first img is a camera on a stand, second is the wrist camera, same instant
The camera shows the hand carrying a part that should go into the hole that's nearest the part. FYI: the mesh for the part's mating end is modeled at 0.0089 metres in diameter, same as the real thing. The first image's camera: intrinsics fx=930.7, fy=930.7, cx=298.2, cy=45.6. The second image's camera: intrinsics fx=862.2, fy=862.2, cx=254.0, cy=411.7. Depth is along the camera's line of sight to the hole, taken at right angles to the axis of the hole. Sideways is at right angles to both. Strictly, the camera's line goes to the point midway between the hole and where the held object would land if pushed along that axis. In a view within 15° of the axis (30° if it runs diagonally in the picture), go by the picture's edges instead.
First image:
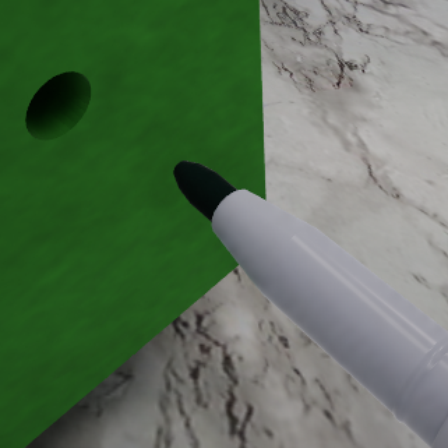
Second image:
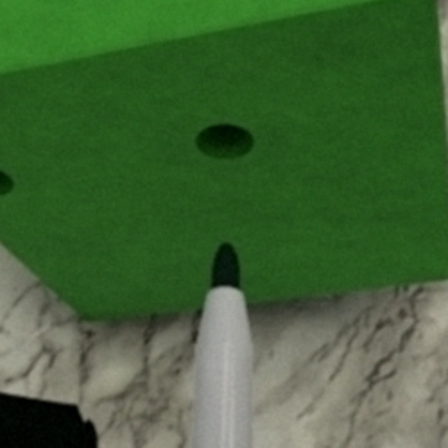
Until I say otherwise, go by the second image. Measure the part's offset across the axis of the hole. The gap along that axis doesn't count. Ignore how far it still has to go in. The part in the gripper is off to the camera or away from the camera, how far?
To the camera, 4.0 mm.

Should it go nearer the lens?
No

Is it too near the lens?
Yes

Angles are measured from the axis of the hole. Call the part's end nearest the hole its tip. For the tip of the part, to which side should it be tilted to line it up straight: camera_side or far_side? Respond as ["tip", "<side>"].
["tip", "far_side"]
